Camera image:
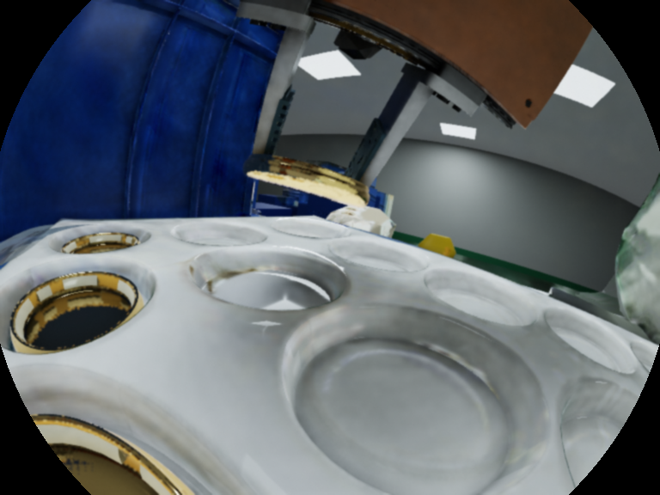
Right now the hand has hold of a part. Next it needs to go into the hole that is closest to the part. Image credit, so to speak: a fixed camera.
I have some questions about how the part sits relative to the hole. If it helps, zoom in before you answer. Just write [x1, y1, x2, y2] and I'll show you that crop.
[180, 40, 560, 420]
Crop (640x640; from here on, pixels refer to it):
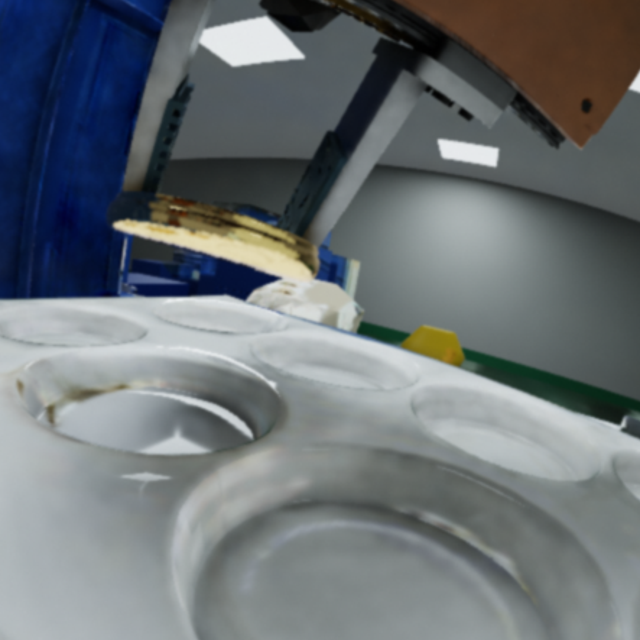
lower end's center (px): (208, 255)
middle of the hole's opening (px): (151, 383)
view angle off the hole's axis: 70 deg
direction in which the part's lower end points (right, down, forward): [-0.28, 0.94, 0.18]
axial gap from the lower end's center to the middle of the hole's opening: 40.9 mm
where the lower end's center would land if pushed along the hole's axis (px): (191, 380)
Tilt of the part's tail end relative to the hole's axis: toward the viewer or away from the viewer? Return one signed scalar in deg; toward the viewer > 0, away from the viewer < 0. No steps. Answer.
-2
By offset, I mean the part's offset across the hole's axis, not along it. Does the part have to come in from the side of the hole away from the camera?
Yes
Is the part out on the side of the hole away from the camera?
Yes
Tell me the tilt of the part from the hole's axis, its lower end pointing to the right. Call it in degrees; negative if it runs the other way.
-8
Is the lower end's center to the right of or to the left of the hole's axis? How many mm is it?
right, 12.7 mm
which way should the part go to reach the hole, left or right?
left
